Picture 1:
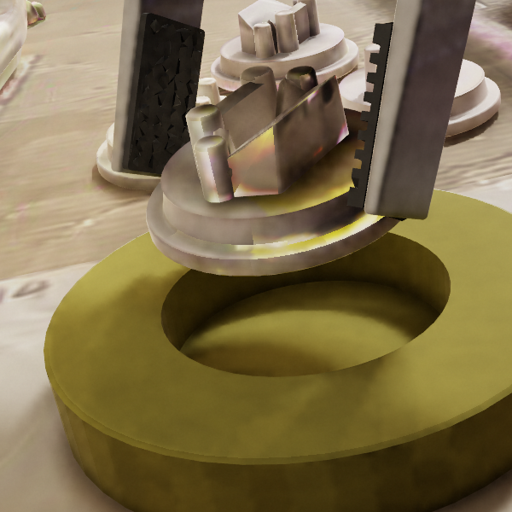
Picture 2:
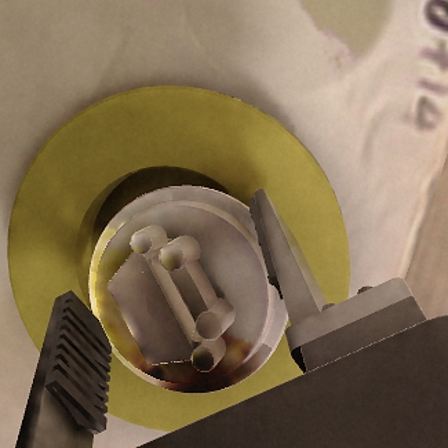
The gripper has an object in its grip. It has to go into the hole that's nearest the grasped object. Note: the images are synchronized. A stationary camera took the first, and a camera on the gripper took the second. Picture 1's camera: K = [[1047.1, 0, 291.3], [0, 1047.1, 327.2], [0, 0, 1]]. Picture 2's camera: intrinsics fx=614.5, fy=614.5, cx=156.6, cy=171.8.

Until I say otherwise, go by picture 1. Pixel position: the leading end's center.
(283, 200)
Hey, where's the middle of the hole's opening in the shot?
(304, 293)
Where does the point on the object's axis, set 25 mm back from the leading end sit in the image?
(264, 107)
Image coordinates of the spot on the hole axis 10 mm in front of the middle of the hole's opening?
(299, 257)
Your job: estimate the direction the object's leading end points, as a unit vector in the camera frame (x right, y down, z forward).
[0.18, 0.80, 0.58]
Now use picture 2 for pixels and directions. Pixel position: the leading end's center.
(187, 287)
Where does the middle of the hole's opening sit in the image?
(165, 263)
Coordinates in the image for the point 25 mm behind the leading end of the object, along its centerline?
(166, 303)
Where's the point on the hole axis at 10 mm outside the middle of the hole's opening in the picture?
(159, 269)
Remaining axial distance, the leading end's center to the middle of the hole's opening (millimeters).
19.6 mm
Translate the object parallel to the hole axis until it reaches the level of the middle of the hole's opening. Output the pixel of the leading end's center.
(198, 272)
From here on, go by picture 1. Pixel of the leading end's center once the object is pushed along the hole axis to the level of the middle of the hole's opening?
(293, 270)
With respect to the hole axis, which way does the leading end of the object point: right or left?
Right
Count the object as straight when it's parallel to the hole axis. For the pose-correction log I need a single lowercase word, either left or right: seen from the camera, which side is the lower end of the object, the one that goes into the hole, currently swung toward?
right
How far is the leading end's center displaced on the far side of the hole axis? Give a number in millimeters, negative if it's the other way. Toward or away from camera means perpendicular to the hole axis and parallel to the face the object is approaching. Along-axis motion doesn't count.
12.5
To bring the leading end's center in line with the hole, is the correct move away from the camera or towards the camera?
Towards
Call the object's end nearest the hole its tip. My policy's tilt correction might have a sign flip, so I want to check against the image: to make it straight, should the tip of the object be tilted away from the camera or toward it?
The tip should be tilted toward the camera.
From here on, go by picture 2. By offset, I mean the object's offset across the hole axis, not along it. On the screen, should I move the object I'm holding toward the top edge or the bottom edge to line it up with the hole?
top
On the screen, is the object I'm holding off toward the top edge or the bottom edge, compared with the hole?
bottom
